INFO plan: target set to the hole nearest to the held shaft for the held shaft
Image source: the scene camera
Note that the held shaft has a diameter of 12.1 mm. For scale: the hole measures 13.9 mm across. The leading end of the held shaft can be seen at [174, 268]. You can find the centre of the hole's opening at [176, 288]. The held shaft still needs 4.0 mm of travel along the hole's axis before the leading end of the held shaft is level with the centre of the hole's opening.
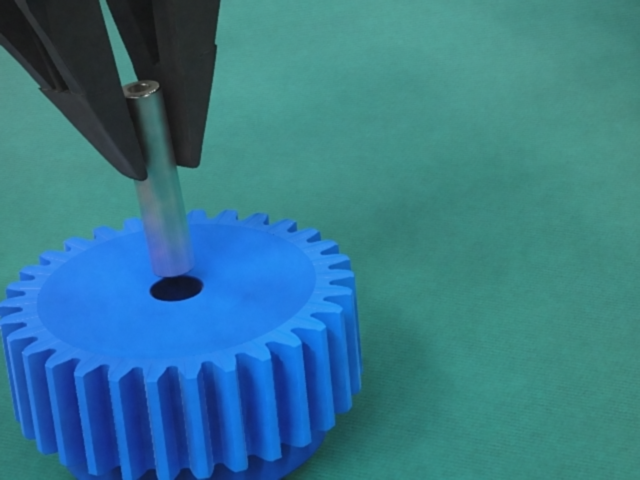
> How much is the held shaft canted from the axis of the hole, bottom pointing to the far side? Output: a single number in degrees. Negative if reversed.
-3.1
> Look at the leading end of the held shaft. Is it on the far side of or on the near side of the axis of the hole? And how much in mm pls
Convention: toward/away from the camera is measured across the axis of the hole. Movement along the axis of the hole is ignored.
far side, 4.1 mm
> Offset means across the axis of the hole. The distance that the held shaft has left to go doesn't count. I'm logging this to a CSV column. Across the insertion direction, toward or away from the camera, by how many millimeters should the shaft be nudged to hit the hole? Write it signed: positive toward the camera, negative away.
4.1
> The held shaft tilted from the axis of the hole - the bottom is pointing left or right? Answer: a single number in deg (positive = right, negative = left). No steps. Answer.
3.8
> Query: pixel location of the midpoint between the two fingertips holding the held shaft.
[150, 153]
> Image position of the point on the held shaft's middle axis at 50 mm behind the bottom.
[140, 99]
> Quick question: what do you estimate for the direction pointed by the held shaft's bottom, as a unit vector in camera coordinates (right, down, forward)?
[0.15, 0.90, 0.41]
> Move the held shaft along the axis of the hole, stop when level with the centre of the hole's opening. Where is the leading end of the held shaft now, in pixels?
[175, 281]
